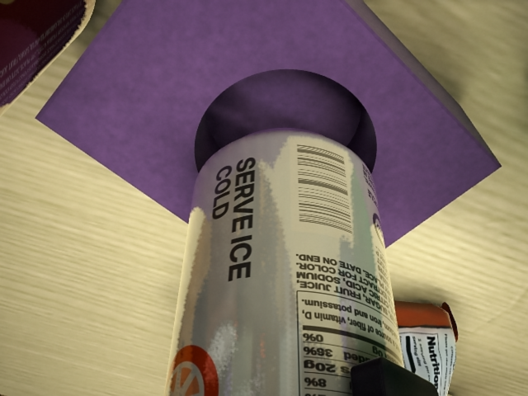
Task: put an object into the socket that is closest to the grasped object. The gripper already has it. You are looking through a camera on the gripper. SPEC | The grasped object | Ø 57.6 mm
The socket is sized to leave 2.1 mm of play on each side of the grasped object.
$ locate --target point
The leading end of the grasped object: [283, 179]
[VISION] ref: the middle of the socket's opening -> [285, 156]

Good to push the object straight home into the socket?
Not yet. Swing the object's rear end 14 degrees toward the camera, pivoting on its leading end. Move the object 0.004 m toward the camera. Then guide it straight in.
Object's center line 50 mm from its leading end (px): [284, 316]
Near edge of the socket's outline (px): [282, 69]
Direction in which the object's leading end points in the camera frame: [0.02, -0.76, 0.65]
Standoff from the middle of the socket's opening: 0.009 m
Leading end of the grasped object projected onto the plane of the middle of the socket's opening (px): [283, 165]
